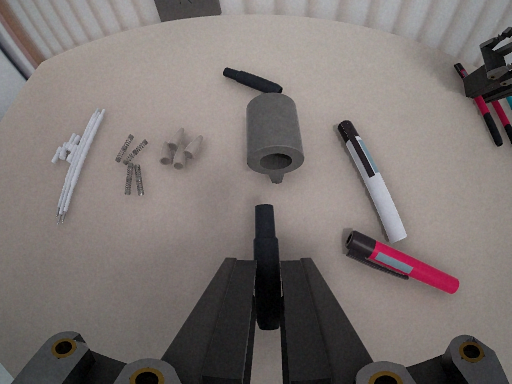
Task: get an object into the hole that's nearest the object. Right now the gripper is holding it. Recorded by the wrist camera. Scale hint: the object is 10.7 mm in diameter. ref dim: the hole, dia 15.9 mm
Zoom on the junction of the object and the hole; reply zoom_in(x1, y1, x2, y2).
zoom_in(190, 110, 420, 340)
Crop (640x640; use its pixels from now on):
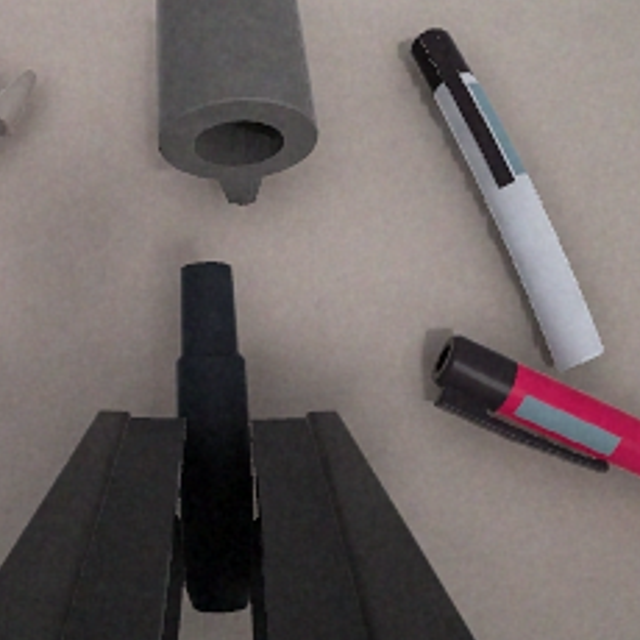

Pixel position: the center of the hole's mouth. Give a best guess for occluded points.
[238, 144]

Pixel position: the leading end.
[206, 268]

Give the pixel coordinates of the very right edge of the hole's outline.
[284, 142]

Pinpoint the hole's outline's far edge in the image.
[238, 166]

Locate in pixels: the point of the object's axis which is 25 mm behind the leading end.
[213, 435]

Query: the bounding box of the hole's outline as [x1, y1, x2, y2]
[192, 120, 284, 166]

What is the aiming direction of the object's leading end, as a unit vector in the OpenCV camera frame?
[-0.04, -0.95, 0.32]

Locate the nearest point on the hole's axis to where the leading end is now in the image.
[248, 278]

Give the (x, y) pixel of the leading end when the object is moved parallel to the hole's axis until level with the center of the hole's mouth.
[199, 129]

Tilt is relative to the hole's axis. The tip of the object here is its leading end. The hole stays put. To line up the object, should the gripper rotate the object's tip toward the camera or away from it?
Rotate the tip 3.5° away from the camera.

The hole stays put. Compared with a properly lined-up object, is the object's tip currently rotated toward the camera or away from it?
The tip is rotated 3.5° toward the camera.

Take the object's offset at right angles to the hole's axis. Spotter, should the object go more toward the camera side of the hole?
No

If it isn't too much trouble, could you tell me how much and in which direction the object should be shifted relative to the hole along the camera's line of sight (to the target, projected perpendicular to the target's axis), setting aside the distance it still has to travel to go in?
6.0 mm away from the camera

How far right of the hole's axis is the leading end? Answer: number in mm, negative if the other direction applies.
-6.4

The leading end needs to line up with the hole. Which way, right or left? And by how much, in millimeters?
6.4 mm right
